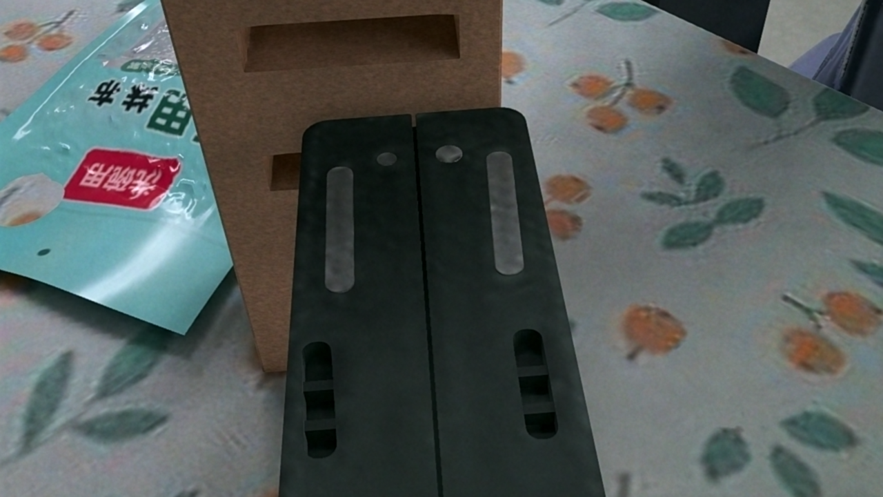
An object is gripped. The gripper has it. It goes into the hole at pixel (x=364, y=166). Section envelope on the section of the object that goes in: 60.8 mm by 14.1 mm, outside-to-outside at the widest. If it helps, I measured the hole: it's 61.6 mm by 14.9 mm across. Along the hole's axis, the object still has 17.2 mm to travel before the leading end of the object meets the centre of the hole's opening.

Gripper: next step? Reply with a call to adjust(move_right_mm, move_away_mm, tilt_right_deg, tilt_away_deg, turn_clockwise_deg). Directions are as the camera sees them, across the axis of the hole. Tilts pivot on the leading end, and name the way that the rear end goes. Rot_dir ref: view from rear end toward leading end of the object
adjust(-15.3, 26.1, 0, 0, 1)
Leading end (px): (414, 132)
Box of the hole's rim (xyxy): [261, 141, 462, 191]
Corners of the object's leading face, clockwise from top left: (313, 121), (512, 105), (512, 144), (320, 159)
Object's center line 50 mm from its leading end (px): (424, 260)
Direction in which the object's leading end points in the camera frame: [-0.07, -0.71, 0.70]
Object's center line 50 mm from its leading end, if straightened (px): (424, 260)
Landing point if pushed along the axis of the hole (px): (412, 96)
